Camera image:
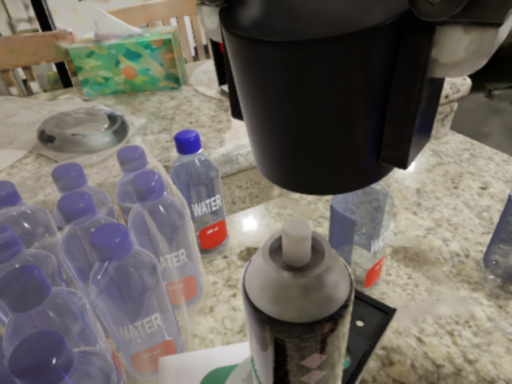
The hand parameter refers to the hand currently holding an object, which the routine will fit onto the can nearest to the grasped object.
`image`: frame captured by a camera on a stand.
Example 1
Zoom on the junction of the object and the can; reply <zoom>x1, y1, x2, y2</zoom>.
<zoom>202, 0, 512, 310</zoom>
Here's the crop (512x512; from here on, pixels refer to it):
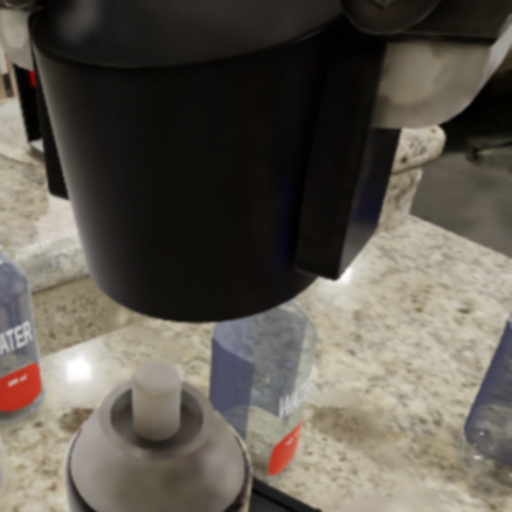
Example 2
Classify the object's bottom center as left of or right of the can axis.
Right
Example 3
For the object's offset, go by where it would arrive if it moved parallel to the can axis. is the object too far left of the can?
no
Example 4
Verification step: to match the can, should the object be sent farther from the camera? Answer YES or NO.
NO
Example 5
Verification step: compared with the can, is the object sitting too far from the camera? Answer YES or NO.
YES
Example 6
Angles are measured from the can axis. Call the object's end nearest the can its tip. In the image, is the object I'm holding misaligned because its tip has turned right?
Yes
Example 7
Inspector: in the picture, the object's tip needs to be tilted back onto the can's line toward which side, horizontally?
Left
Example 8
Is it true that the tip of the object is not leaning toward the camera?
Yes
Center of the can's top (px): (156, 373)
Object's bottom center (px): (203, 235)
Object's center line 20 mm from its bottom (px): (198, 151)
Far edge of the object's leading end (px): (200, 168)
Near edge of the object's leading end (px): (207, 324)
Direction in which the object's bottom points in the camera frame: [0.18, 0.69, 0.70]
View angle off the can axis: 49°
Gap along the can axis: 36.2 mm
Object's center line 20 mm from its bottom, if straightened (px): (208, 142)
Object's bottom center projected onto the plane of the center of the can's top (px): (196, 366)
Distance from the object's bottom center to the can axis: 10.4 mm
